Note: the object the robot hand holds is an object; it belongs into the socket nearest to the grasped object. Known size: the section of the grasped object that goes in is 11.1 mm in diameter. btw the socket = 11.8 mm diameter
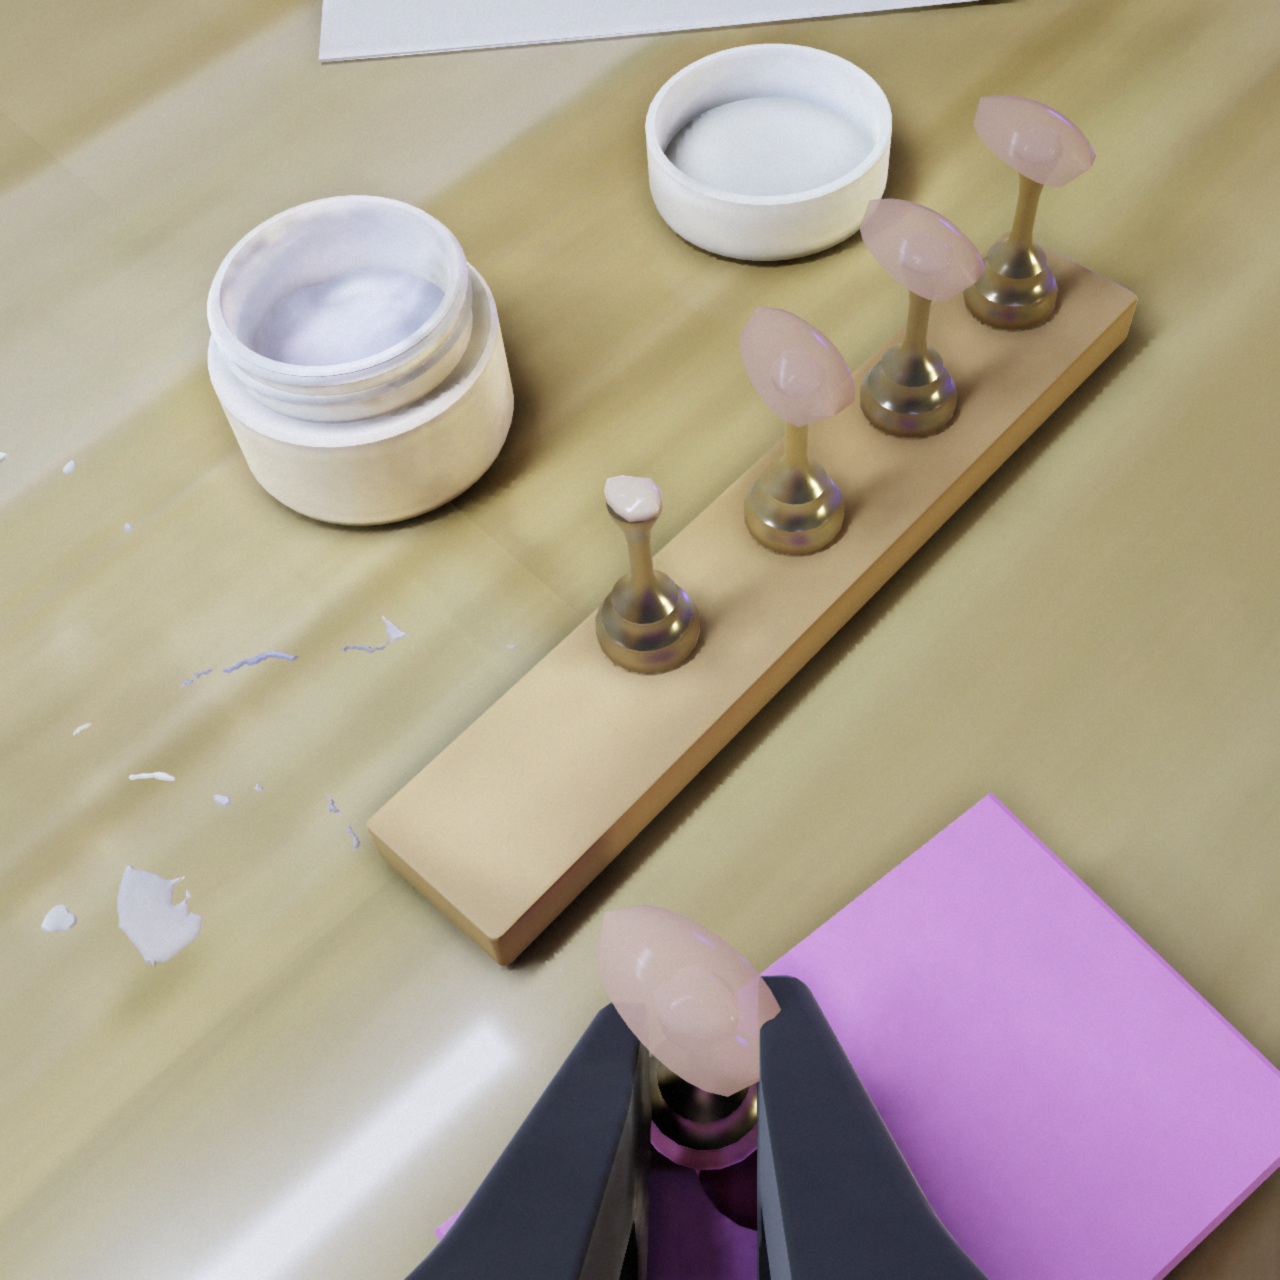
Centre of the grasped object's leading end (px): (706, 1097)
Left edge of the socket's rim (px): (693, 1153)
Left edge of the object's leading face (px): (634, 1098)
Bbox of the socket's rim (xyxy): [694, 1075, 846, 1232]
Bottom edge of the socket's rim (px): (773, 1233)
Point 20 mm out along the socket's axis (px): (773, 1076)
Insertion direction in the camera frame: [0.06, 0.54, 0.84]
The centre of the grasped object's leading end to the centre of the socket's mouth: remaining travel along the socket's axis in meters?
Can't tell exactly from nearly end-on: roughly 0.0000 to 0.0100 m. A look from the side would help.
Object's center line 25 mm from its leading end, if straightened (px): (695, 989)
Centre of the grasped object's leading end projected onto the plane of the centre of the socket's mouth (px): (706, 1098)
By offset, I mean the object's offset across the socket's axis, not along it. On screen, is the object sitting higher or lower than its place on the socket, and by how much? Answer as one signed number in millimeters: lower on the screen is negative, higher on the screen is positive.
+4.2 mm
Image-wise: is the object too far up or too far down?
Too far up
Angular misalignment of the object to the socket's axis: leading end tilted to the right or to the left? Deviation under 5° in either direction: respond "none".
none
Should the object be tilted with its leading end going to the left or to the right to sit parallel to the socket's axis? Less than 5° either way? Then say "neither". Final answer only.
neither
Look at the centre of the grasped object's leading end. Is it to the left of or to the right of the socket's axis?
Left
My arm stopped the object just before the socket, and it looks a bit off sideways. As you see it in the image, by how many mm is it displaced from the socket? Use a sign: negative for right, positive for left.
+4.9 mm
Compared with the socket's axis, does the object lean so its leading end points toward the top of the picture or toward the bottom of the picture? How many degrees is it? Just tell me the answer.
Up, 1°
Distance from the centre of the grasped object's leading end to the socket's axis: 0.0064 m
